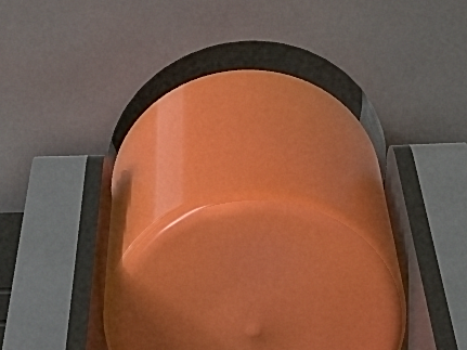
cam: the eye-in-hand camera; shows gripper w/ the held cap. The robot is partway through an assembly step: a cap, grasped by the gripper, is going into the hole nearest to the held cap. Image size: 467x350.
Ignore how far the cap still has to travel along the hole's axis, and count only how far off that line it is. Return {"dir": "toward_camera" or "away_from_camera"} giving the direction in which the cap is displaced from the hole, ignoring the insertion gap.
{"dir": "away_from_camera"}
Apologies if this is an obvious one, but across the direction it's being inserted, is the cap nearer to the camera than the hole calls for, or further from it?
further
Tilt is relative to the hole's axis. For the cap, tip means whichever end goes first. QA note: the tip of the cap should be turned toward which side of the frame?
Left
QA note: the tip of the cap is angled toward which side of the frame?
Right
